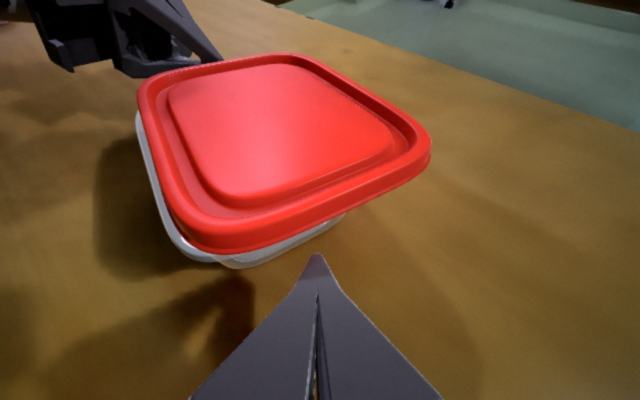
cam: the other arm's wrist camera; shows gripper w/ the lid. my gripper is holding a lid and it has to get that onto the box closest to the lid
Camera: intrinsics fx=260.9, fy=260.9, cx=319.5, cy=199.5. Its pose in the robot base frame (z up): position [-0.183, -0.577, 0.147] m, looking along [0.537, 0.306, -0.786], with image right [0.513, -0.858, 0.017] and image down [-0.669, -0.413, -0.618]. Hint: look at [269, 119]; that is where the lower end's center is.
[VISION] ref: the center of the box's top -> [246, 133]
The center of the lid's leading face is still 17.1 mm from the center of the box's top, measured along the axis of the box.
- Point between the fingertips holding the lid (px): [222, 70]
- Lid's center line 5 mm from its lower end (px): [268, 111]
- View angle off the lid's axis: 61 degrees
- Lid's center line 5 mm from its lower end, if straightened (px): [267, 111]
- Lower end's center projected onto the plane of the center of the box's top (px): [272, 143]
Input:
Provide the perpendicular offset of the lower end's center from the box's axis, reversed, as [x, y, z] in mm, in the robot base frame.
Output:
[-1.2, 20.2, 0.0]
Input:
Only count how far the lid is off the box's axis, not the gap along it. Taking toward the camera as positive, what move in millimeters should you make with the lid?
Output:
-13.7 mm
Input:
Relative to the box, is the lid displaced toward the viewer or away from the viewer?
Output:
Toward the viewer
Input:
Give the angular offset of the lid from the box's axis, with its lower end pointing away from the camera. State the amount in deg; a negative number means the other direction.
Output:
-6
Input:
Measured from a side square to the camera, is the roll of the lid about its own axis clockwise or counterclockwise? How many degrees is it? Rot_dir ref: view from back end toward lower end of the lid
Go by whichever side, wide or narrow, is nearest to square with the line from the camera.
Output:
20 degrees counterclockwise
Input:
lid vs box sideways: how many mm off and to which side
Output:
14.8 mm, right
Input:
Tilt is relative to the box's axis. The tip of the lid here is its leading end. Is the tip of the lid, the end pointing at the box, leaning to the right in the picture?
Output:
No
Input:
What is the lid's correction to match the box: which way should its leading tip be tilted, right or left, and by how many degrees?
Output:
Right, 2 degrees
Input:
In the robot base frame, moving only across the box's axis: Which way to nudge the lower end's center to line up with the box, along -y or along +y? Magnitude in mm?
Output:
20.2 mm +y
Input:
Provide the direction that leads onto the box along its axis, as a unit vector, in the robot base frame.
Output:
[0.00, 0.00, -1.00]
